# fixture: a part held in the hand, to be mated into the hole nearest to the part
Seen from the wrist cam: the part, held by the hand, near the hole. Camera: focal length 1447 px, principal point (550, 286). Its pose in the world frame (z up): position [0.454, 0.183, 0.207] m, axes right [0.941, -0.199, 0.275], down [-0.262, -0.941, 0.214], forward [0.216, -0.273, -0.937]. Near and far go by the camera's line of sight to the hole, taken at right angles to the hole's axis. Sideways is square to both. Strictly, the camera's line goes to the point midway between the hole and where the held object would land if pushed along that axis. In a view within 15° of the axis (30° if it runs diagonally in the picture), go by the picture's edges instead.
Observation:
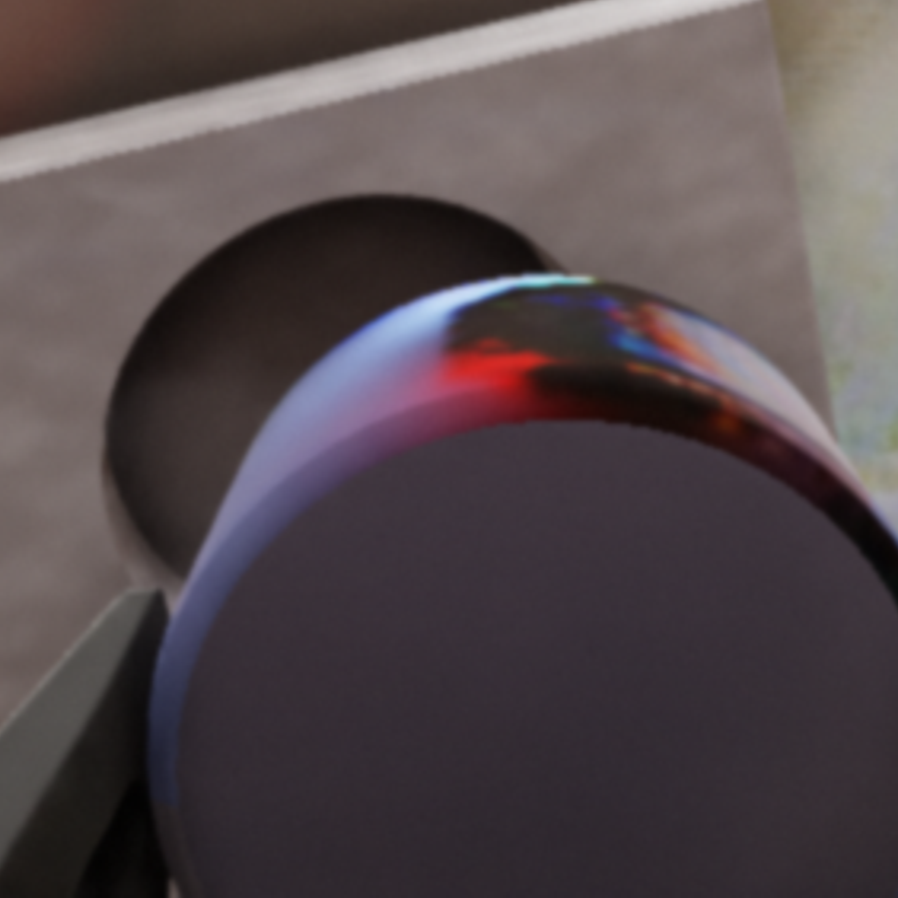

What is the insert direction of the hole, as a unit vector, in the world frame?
[0.00, 0.00, -1.00]
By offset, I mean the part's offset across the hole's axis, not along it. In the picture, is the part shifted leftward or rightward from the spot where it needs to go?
It's shifted rightward.
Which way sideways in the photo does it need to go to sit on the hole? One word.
left
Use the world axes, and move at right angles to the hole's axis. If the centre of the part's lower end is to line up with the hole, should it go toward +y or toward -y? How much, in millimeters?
+y, 4 mm
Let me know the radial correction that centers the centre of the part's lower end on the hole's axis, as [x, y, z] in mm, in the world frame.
[-9.6, 3.7, 0.0]
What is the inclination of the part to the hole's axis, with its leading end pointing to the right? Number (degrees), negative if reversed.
12
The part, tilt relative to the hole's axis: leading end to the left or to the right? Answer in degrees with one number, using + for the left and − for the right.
-12
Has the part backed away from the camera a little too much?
Yes
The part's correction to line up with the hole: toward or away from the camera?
Toward
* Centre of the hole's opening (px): (378, 456)
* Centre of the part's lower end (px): (542, 586)
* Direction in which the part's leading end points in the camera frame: [-0.04, -0.23, 0.97]
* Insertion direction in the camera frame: [-0.27, -0.21, 0.94]
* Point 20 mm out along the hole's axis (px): (408, 515)
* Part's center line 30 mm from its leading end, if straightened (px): (642, 738)
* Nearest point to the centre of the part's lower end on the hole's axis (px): (442, 583)
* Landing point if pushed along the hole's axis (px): (459, 461)
